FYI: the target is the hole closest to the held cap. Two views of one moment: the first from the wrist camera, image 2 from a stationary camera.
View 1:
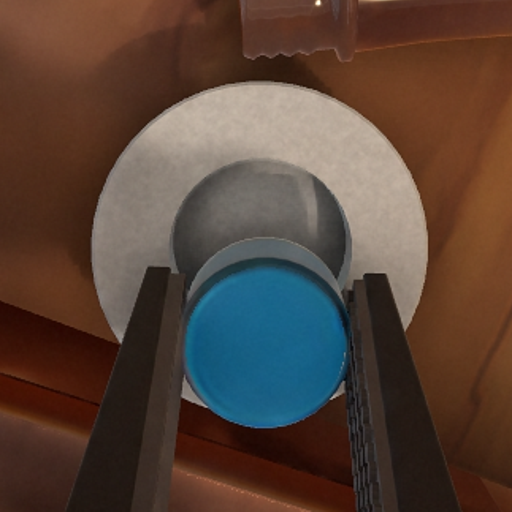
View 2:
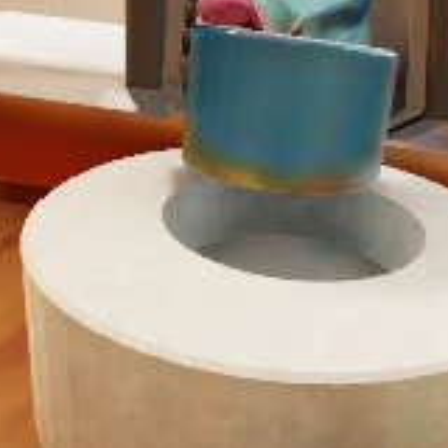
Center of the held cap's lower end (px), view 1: (264, 314)
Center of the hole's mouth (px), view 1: (260, 249)
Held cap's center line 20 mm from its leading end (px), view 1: (265, 344)
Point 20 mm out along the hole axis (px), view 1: (262, 264)
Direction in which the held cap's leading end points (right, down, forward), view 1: [-0.02, -0.09, 1.00]
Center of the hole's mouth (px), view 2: (297, 214)
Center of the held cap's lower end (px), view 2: (282, 165)
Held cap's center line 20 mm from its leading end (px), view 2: (296, 40)
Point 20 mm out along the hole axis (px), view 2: (314, 76)
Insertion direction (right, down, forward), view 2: [-0.13, 0.93, 0.35]
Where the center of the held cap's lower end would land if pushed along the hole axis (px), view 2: (280, 183)
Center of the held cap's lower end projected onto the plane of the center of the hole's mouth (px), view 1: (264, 311)
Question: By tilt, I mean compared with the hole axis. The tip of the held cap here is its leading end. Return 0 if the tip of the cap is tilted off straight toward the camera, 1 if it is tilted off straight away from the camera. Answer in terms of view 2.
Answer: 0
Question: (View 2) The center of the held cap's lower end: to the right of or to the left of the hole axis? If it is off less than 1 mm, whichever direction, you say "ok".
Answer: Left
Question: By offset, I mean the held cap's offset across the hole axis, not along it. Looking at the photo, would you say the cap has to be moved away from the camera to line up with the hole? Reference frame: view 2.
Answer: No
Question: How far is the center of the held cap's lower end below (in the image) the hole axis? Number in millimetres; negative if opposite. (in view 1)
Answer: 12.8
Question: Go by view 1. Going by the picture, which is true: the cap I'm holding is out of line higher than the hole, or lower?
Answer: lower
